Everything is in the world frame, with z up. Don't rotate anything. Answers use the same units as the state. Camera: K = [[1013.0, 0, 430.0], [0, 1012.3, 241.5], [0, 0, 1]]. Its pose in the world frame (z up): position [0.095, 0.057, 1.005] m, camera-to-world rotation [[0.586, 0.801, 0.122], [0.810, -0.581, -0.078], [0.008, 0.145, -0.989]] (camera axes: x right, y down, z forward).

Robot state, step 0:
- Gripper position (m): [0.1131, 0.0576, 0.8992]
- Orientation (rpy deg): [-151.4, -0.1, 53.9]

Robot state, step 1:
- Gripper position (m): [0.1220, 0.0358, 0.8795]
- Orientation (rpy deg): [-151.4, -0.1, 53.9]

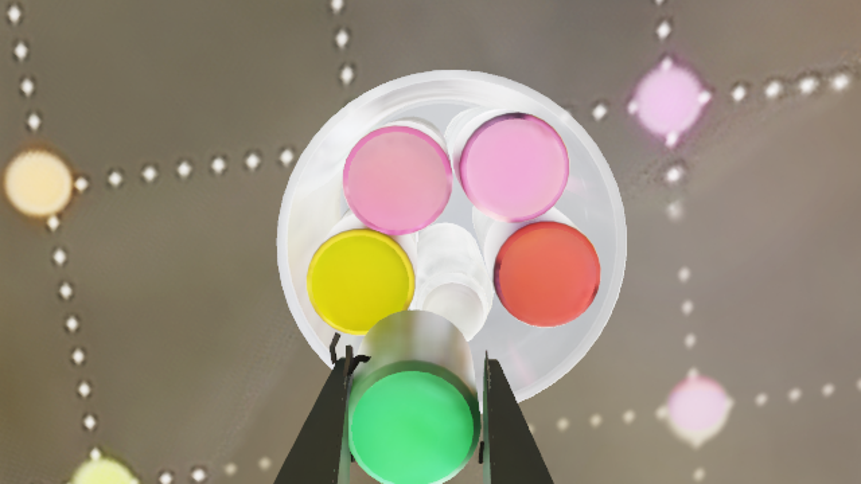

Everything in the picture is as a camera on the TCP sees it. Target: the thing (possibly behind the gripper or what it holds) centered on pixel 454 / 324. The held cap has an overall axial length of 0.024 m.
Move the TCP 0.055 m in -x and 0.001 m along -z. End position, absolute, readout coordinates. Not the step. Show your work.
Now at [0.1220, 0.0358, 0.8795]
Move by [-0.0550, 0.0000, -0.0010]
x: 0.1220 - 0.0550 = 0.0670
y: 0.0358 + 0.0000 = 0.0358
z: 0.8795 - 0.0010 = 0.8785
Answer: [0.0670, 0.0358, 0.8785]
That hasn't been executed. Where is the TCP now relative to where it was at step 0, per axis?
[0.0089, -0.0218, -0.0197]
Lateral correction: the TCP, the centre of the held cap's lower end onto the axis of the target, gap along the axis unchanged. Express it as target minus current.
[0.0024, 0.0059, 0.0000]
